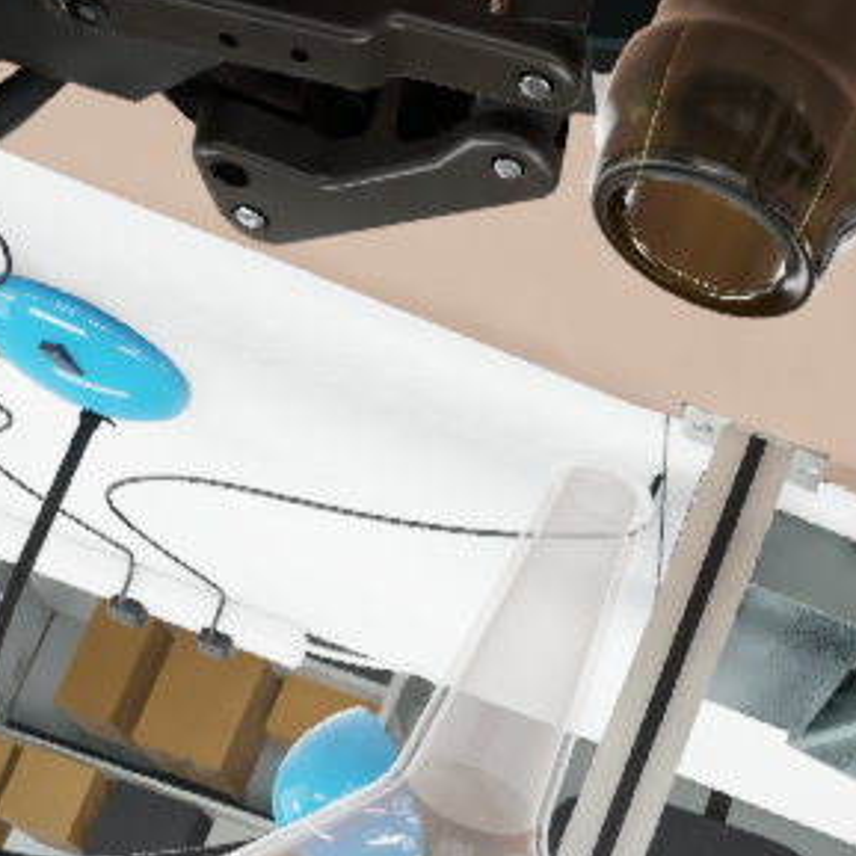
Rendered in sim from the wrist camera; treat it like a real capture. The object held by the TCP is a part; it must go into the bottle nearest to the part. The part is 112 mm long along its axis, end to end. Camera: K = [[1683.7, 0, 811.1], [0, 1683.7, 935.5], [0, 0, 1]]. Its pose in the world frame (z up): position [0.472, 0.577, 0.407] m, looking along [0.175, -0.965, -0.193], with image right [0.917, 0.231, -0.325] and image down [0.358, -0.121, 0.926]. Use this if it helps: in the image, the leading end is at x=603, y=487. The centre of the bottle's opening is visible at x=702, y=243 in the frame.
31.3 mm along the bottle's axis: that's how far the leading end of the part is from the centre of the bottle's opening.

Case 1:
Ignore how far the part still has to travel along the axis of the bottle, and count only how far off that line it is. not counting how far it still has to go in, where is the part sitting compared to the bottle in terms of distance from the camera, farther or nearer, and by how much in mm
farther, 3 mm

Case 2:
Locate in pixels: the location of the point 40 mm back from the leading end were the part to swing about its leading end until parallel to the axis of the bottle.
x=476, y=806

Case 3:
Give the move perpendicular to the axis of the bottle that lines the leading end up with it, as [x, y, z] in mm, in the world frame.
[0.3, 3.0, 0.0]

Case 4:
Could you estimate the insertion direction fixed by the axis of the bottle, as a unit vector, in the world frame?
[0.00, 0.00, -1.00]

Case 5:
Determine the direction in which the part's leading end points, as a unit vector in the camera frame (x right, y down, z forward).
[0.27, -0.86, 0.42]

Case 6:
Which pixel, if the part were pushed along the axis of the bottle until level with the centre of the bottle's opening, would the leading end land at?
x=696, y=255

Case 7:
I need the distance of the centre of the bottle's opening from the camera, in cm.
21.2 cm

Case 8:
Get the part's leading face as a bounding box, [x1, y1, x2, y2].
[552, 448, 655, 524]

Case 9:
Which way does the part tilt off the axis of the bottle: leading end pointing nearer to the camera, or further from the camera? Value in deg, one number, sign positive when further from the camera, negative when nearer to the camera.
+14

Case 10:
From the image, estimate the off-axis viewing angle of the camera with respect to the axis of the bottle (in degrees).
59°
